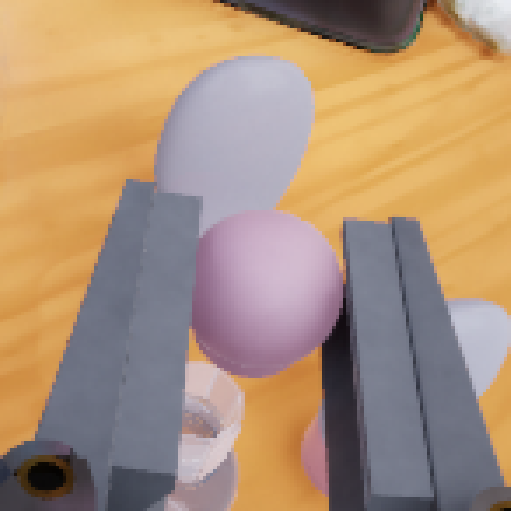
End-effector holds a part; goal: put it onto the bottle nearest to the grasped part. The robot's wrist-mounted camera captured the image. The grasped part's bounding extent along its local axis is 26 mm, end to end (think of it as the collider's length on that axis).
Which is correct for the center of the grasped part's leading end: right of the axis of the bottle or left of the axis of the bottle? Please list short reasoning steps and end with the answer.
Leading end at [249, 327], bottle at [198, 400]
Gap along the axis ≈ 28.8 mm
Pushed straight on, it lands at [216, 398]
Its miss has a component of 15.6 px right
Scale that way ≈ 5.32 px/mm
Offset = 15.6 / 5.32 = 2.9 mm
=> Right
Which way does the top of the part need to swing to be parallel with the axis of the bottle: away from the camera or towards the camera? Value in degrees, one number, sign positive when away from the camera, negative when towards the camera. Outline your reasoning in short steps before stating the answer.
Leading end at [249, 327]
20 mm back along its center line: [270, 265]
If it were straight, that would be at [278, 264]
The difference has a component of 4.6 px towards the camera
At about 5.31 px/mm, that's 4.6 / 5.31 = 0.9 mm
Its top leans asin(0.9 / 20) = 3° that way, so its leading end points away from the camera
=> 3
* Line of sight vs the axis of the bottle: 27 deg
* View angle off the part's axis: 30 deg
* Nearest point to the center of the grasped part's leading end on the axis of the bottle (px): [229, 329]
